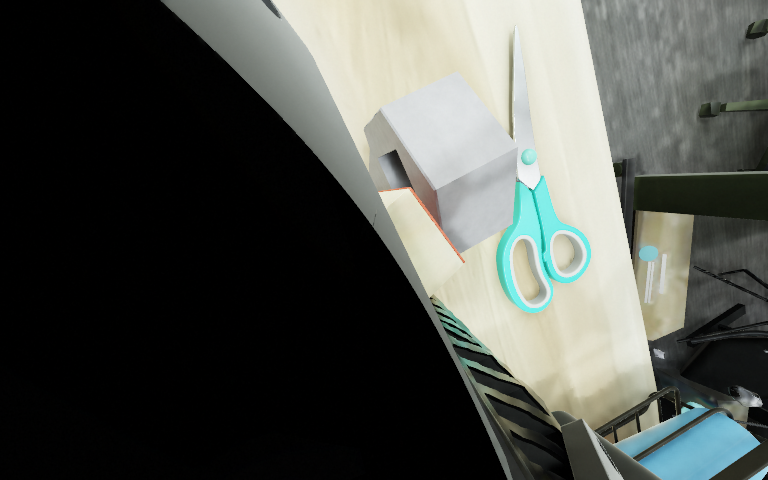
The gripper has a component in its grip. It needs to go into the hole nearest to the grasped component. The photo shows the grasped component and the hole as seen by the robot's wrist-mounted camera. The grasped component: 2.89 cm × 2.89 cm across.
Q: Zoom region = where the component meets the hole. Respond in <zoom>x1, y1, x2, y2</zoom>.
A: <zoom>290, 70, 610, 390</zoom>
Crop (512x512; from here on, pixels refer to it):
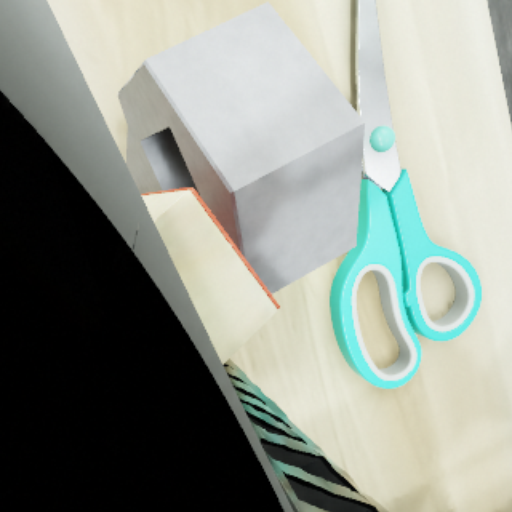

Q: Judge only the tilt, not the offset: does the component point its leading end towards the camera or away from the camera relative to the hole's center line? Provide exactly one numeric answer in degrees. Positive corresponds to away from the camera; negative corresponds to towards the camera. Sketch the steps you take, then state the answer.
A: Leading end at (205, 245)
10 mm back along its center line: (170, 277)
If it were straight, that would be at (163, 267)
The difference has a component of 0.5 px towards the camera
At about 0.87 px/mm, that's 0.5 / 0.87 = 0.6 mm
Its rear end leans asin(0.6 / 10) = 3° that way, so its leading end points away from the camera
So: 3

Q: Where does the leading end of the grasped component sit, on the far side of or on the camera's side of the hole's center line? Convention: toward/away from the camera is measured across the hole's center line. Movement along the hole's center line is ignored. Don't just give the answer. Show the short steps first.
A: Leading end at (205, 245), hole at (178, 191)
Gap along the axis ≈ 6.2 mm
Pushed straight in, it lands at (230, 231)
Its miss has a component of 27.9 px towards the camera
Scale that way ≈ 1.22 px/mm
Offset = 27.9 / 1.22 = 22.9 mm
So: camera's side

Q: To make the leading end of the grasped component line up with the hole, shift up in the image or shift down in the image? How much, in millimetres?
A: up, 13.7 mm

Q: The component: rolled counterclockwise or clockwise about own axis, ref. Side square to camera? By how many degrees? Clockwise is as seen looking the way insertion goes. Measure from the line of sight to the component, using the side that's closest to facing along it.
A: clockwise, 20°

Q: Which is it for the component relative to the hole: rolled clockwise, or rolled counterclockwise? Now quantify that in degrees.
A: 0°

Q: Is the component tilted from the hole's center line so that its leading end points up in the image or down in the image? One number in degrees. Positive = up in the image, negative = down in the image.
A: 14

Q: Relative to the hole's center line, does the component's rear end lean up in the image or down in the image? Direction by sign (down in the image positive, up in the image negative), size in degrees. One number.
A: 14

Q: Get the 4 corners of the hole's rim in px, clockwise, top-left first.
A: (139, 140), (169, 126), (225, 253), (185, 239)
